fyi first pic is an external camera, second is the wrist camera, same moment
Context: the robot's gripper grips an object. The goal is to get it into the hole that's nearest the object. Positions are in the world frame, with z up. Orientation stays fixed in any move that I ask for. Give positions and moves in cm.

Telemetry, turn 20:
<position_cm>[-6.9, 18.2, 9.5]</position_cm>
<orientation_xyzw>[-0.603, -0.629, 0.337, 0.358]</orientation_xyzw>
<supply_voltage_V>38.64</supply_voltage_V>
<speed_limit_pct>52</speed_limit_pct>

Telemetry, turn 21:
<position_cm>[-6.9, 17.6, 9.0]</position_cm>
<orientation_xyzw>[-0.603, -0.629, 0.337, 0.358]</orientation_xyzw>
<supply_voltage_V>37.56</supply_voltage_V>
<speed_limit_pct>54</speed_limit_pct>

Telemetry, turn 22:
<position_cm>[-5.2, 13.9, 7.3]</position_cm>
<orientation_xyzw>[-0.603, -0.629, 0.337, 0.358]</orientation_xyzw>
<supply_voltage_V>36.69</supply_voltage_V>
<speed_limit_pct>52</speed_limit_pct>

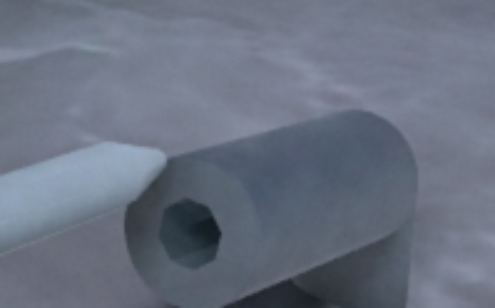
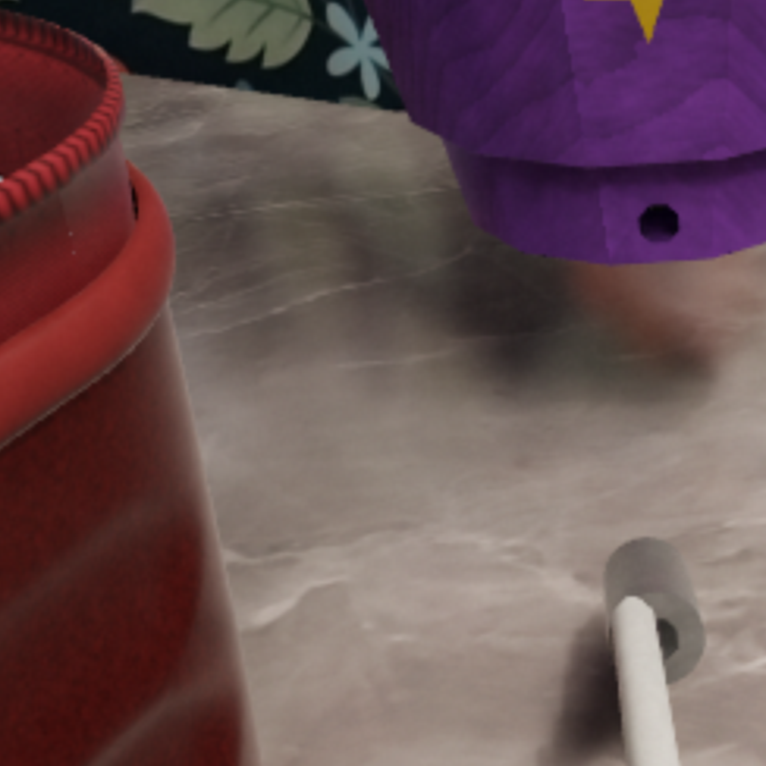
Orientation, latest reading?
[-0.603, -0.629, 0.337, 0.358]
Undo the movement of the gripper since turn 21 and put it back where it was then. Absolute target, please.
[-6.9, 17.6, 9.0]
